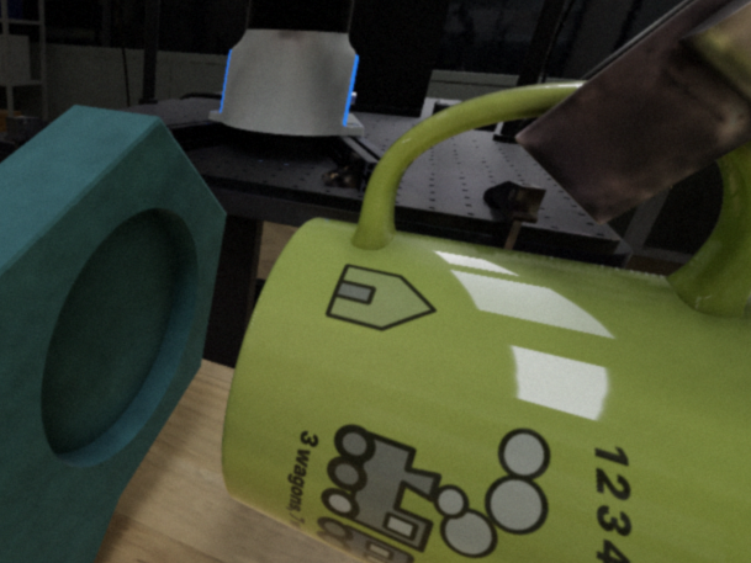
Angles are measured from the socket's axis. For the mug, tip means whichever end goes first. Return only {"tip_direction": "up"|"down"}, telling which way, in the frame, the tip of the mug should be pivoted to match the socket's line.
{"tip_direction": "up"}
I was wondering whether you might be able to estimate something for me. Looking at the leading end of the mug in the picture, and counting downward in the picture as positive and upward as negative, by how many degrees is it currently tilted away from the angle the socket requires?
+2°
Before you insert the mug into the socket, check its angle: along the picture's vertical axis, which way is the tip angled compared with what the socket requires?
Down
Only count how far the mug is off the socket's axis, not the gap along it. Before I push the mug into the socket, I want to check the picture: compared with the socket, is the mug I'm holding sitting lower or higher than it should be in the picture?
higher
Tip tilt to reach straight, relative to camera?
2° toward the camera.
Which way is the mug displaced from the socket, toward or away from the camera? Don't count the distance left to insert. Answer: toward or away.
away
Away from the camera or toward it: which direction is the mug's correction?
Toward the camera.
